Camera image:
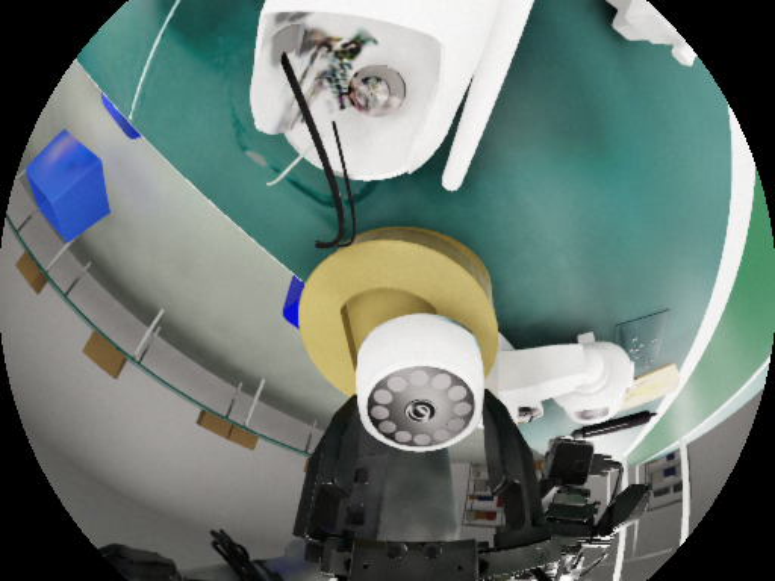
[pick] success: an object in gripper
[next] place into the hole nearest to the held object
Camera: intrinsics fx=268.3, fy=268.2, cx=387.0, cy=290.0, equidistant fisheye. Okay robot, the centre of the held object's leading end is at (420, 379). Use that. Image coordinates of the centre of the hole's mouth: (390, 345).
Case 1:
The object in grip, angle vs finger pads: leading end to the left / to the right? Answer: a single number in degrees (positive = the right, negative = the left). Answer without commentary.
-1
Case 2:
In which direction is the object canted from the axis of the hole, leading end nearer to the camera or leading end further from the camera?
further
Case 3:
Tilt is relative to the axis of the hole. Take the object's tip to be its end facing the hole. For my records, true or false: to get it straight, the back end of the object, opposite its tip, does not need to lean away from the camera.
False
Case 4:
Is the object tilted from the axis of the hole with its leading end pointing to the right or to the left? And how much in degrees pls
left, 6°
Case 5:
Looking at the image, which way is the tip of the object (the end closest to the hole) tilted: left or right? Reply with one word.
left
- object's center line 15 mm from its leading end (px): (420, 395)
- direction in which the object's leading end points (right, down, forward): [0.11, -0.25, 0.96]
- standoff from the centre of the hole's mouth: 27.1 mm
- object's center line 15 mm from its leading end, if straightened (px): (416, 398)
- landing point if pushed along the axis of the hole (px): (426, 352)
